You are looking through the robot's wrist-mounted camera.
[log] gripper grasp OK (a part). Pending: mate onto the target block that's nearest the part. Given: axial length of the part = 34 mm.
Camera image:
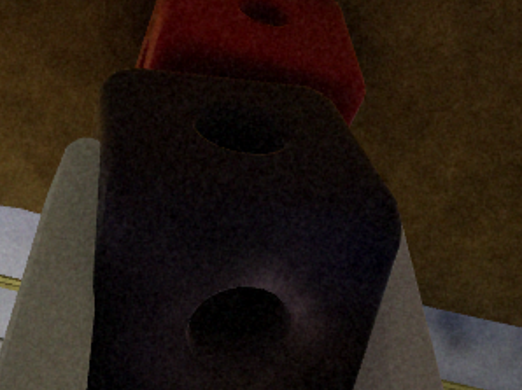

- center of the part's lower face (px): (197, 171)
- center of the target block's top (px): (233, 147)
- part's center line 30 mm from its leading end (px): (232, 305)
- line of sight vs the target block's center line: 36°
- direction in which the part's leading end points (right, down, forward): [-0.12, -0.38, 0.92]
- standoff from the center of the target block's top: 5.1 mm
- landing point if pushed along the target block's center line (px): (198, 151)
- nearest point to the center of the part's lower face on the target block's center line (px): (233, 167)
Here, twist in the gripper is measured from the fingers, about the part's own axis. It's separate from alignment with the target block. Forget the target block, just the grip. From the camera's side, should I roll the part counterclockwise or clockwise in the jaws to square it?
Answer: clockwise
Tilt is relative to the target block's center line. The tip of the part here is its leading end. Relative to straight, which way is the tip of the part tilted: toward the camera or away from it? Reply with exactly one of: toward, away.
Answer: away
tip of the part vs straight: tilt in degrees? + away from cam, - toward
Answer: +6°
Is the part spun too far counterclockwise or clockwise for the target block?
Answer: Counterclockwise
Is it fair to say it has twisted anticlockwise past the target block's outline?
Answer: Yes
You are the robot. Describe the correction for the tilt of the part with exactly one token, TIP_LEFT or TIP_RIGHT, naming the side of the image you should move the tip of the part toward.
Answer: TIP_RIGHT
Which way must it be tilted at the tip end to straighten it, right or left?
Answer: right
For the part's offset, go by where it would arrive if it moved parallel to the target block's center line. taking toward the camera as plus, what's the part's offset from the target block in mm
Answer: -0.8 mm
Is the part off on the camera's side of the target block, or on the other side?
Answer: the other side
